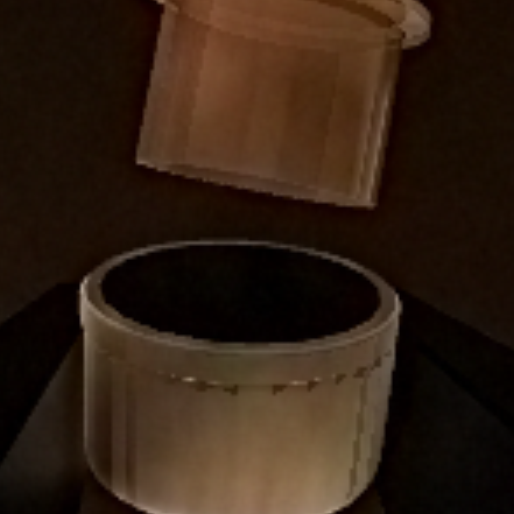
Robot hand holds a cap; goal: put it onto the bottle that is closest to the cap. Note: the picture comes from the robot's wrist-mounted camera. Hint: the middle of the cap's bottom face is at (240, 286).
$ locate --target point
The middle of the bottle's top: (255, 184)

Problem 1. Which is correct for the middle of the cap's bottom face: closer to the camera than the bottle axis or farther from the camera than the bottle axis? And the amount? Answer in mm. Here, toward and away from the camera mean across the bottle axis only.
Can't tell exactly from this view: probably between 11 mm closer and 11 mm farther. I'd look again from closer, or from another side.

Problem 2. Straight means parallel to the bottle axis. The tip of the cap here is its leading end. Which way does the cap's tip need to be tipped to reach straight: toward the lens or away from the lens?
Away from the lens, by 17.8°.

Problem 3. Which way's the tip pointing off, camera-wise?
Toward the camera.

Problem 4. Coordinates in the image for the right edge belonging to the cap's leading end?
(400, 297)

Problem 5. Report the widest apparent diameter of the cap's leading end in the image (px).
322

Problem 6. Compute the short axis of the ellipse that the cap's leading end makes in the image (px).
112

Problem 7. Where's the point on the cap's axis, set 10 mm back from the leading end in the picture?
(236, 376)

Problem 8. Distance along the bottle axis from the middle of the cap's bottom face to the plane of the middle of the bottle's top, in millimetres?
10 mm

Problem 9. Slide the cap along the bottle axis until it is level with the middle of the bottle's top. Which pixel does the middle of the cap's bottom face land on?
(260, 185)
